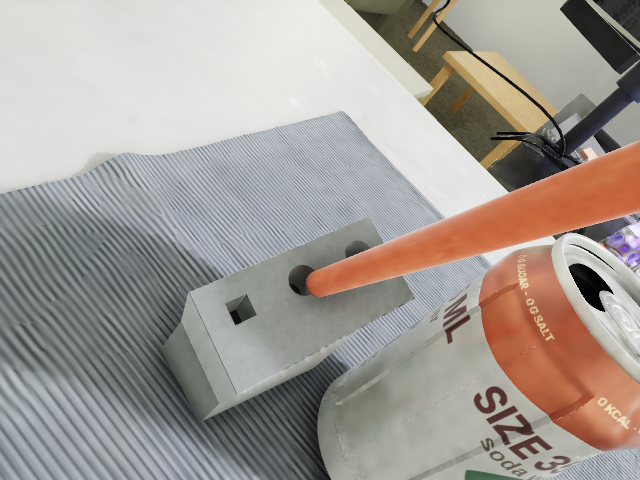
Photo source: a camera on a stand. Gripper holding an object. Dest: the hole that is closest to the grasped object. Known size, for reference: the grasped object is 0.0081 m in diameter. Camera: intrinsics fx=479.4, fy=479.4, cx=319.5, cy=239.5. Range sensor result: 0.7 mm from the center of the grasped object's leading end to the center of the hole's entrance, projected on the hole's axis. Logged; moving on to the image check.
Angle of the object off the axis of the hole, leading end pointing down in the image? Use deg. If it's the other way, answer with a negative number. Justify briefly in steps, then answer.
Leading end at [317, 284]
50 mm back along its center line: [405, 254]
If it were straight, that would be at [387, 221]
The difference has a component of 30.3 px down in the image
At about 4.3 px/mm, that's 30.3 / 4.3 = 7.0 mm
Its rear end leans asin(7.0 / 50) = 8° that way, so its leading end points up in the image
Answer: -8
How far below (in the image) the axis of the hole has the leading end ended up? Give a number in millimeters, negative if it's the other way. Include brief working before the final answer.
Leading end at [317, 284], hole at [303, 280]
Gap along the axis ≈ 0.7 mm
Pushed straight in, it lands at [316, 284]
Its miss has a component of 3.5 px down in the image
Scale that way ≈ 3.11 px/mm
Offset = 3.5 / 3.11 = 1.1 mm
Answer: 1.1
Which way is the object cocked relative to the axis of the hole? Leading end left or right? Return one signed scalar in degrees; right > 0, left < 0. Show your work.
Leading end at [317, 284]
50 mm back along its center line: [405, 254]
If it were straight, that would be at [387, 221]
The difference has a component of 17.7 px right
At about 4.23 px/mm, that's 17.7 / 4.23 = 4.2 mm
Its rear end leans asin(4.2 / 50) = 5° that way, so its leading end points left
Answer: -5
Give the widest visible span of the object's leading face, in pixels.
26
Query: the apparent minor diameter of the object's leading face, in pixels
24
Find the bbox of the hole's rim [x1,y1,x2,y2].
[288, 264, 319, 295]
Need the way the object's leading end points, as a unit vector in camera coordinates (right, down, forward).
[-0.38, 0.21, 0.90]
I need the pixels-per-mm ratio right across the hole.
3.1
